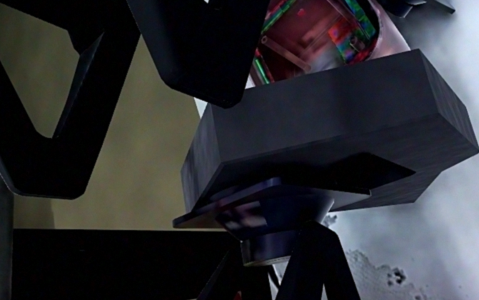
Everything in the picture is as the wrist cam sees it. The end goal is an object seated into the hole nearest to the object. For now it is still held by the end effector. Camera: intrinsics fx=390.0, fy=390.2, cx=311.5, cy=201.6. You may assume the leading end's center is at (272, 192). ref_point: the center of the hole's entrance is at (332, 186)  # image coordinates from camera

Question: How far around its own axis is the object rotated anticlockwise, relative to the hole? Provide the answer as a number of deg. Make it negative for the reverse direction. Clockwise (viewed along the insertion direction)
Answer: +5
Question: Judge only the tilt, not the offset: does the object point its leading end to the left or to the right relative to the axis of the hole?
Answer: Right
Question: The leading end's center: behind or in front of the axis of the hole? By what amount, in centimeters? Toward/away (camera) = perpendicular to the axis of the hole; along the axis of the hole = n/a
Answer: 1.28 cm in front
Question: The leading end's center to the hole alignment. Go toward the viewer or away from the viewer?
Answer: Away
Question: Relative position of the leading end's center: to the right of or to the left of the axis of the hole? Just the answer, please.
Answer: Left
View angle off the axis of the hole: 76°
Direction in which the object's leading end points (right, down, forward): [-0.18, -0.96, 0.20]
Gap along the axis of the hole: 0.06 cm
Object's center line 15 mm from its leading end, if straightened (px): (280, 232)
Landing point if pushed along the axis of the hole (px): (272, 191)
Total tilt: 2°
